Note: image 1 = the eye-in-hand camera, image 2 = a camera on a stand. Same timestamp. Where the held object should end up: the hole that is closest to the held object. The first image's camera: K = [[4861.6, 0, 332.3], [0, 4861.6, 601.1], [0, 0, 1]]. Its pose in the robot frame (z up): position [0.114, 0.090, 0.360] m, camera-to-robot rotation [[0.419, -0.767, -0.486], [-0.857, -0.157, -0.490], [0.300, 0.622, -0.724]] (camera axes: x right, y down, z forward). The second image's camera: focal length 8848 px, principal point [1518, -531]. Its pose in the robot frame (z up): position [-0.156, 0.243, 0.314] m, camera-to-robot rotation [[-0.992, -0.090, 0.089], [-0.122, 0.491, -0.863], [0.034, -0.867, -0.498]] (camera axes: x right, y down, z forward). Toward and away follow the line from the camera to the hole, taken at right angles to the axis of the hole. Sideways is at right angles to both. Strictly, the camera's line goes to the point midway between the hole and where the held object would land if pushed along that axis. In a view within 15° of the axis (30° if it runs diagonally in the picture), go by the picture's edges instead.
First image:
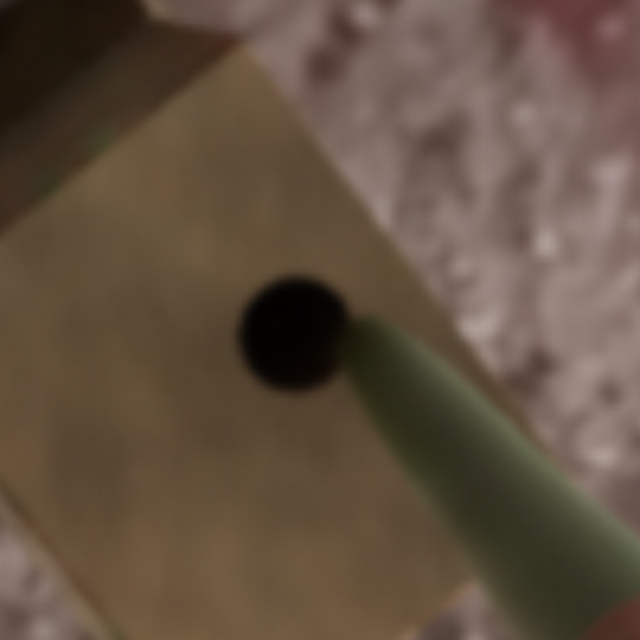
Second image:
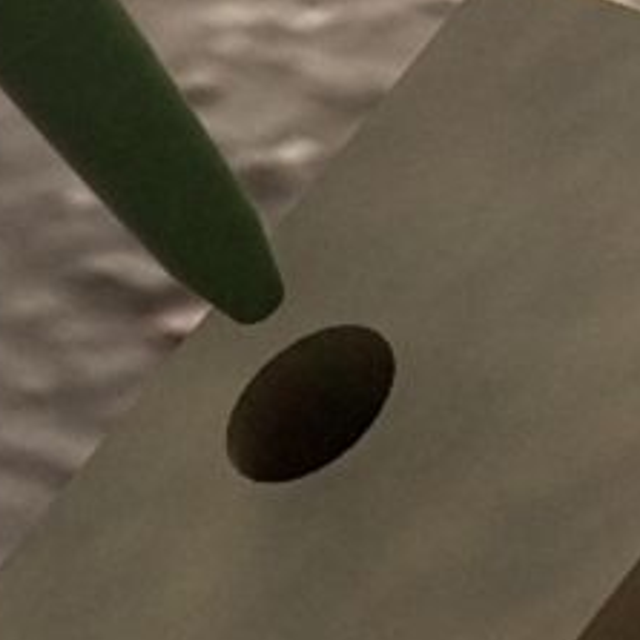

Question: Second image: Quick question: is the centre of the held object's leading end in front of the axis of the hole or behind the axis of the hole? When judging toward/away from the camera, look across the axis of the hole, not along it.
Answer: behind
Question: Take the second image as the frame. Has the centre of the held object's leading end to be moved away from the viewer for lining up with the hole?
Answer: no
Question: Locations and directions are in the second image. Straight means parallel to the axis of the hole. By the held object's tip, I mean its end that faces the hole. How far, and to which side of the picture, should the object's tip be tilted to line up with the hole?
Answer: 2.8° to the right
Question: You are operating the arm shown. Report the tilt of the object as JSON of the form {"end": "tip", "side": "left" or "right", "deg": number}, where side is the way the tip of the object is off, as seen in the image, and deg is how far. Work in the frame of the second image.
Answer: {"end": "tip", "side": "left", "deg": 2.8}
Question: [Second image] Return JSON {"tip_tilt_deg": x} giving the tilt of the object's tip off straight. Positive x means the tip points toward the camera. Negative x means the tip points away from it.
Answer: {"tip_tilt_deg": -5.7}
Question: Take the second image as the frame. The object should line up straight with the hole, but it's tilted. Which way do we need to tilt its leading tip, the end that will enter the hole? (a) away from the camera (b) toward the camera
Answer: b
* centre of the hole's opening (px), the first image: [296, 335]
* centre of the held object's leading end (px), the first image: [358, 335]
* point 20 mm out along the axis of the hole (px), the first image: [352, 361]
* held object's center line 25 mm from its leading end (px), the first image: [410, 396]
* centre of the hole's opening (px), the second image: [310, 403]
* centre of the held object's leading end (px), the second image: [257, 300]
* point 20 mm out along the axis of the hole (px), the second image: [88, 150]
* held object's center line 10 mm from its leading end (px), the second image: [163, 177]
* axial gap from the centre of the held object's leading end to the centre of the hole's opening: 3.8 mm
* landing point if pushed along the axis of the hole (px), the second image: [297, 346]
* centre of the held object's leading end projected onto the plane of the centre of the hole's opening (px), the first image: [348, 331]
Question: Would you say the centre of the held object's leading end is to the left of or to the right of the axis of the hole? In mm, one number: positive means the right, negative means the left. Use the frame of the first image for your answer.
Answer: 4.4
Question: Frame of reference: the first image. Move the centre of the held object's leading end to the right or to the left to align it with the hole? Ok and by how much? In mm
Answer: 4.4 mm left
